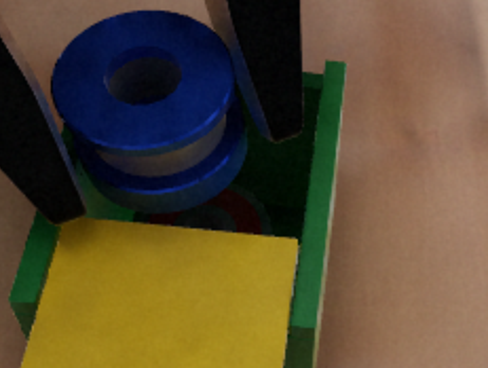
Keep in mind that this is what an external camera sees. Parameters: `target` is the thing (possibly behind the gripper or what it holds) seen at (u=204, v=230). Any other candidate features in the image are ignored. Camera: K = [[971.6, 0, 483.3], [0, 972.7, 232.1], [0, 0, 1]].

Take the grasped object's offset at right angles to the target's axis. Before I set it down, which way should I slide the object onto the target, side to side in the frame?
Right
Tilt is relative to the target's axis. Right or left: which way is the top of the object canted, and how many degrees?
Left, 5.5 degrees
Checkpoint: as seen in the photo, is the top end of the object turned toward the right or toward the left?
left
